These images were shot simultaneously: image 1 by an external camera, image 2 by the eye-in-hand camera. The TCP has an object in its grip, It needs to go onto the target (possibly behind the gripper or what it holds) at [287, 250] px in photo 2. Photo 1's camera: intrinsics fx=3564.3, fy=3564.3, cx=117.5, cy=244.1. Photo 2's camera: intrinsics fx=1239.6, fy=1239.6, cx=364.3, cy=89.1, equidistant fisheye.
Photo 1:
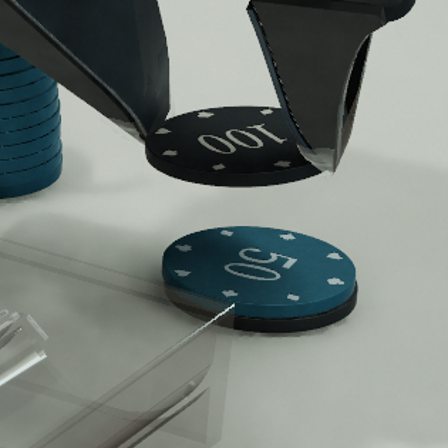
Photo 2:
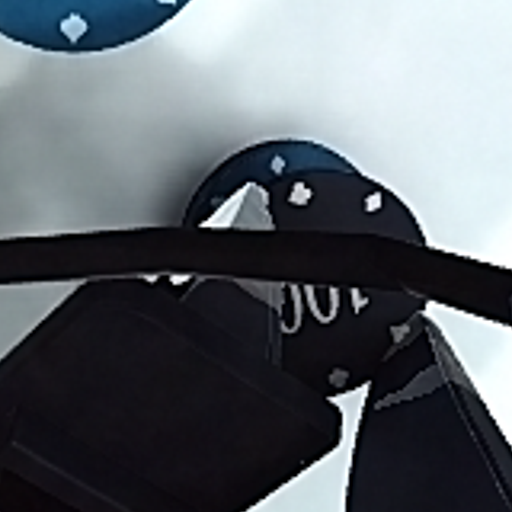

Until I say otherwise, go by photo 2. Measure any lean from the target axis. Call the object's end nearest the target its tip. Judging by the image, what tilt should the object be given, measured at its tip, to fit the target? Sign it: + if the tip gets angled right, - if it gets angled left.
-4°
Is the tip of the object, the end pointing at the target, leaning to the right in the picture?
Yes
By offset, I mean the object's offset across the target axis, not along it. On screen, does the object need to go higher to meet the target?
No
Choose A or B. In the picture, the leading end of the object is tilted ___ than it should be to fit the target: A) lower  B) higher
A
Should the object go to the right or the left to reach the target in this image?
The right
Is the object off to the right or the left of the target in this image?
The left
